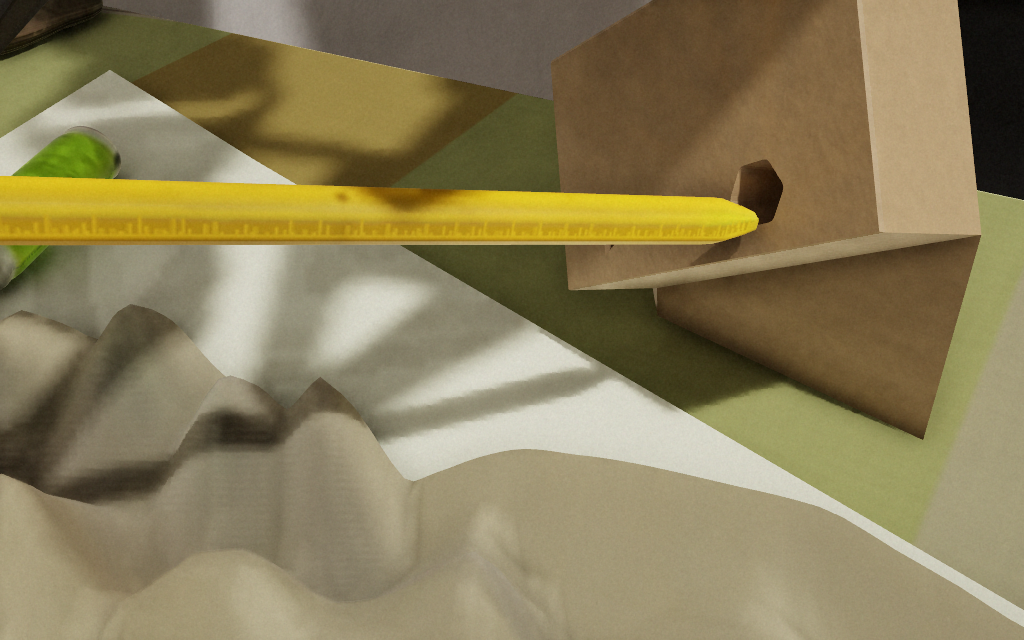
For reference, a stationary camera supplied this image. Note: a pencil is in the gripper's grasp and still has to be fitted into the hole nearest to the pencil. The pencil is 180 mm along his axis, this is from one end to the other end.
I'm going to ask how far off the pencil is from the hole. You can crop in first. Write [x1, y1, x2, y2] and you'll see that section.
[640, 130, 850, 340]
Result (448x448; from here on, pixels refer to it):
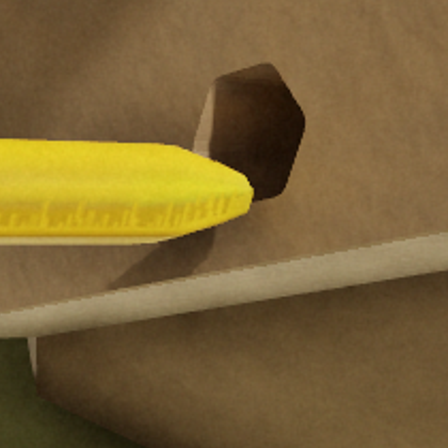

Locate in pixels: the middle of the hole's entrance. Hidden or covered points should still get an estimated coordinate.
[247, 135]

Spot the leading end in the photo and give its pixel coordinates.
[241, 195]

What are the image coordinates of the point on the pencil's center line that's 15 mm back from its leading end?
[84, 193]

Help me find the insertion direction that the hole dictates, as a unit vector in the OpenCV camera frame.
[0.84, -0.04, 0.53]

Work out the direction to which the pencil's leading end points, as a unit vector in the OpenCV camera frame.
[0.90, -0.04, 0.44]

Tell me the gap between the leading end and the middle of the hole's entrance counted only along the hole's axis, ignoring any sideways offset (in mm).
0.9 mm

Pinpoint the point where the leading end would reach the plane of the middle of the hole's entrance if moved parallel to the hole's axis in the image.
[249, 196]

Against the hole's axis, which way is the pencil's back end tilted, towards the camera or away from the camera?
away

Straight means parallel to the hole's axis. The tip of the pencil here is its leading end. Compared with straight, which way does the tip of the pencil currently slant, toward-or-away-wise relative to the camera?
Toward the camera

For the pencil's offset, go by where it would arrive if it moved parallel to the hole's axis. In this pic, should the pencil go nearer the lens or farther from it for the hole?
Farther

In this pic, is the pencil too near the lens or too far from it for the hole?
Too near
